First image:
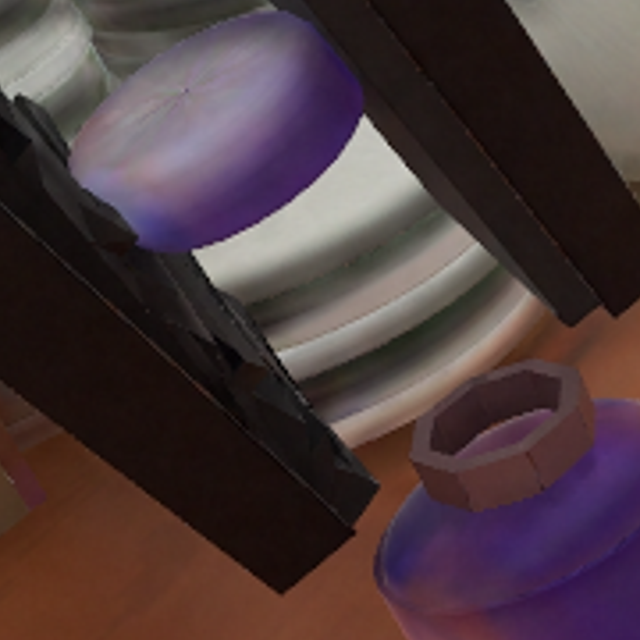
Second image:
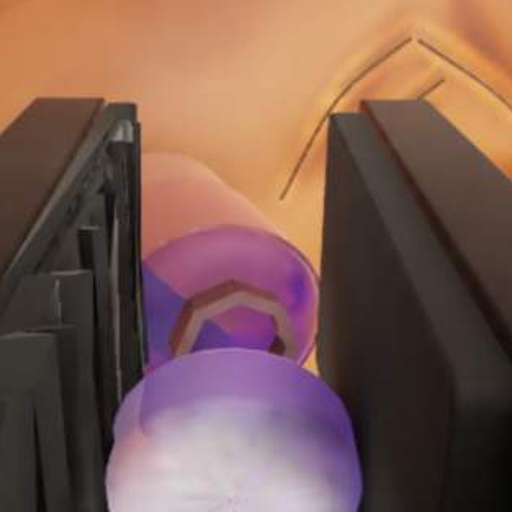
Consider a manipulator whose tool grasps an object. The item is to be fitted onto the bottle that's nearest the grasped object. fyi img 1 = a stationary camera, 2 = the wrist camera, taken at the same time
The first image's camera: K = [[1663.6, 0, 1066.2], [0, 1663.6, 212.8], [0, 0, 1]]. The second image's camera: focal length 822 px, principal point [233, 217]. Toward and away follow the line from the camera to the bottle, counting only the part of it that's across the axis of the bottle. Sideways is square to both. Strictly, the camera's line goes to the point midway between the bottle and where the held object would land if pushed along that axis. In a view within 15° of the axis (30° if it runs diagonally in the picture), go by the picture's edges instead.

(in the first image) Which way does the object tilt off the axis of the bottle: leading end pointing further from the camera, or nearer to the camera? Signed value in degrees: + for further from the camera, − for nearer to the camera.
+9

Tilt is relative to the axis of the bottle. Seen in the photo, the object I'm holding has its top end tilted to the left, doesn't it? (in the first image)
Yes

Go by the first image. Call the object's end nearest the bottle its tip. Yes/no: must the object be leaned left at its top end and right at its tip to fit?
no

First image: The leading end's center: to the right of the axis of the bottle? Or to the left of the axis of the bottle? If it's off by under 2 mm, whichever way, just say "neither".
Left

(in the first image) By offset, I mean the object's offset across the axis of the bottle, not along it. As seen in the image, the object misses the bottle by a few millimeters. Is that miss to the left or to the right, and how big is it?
To the left, 7 mm
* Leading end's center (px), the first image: [253, 165]
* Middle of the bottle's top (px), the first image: [496, 412]
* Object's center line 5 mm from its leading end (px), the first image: [206, 113]
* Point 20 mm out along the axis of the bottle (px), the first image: [388, 189]
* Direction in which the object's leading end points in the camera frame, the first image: [0.30, 0.67, 0.68]
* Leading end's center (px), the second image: [232, 432]
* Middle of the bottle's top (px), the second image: [238, 351]
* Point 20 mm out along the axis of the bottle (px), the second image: [298, 452]
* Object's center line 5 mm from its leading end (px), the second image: [233, 477]
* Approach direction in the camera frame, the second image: [-0.24, -0.27, 0.93]
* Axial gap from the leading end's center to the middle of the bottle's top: 24 mm
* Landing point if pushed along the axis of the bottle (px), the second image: [176, 313]
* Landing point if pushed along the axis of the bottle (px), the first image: [394, 431]

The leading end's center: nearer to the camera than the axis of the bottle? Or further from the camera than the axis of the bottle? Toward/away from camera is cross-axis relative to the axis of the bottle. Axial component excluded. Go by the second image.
Nearer

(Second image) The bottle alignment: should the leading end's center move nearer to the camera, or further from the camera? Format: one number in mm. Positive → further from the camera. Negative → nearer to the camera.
+7
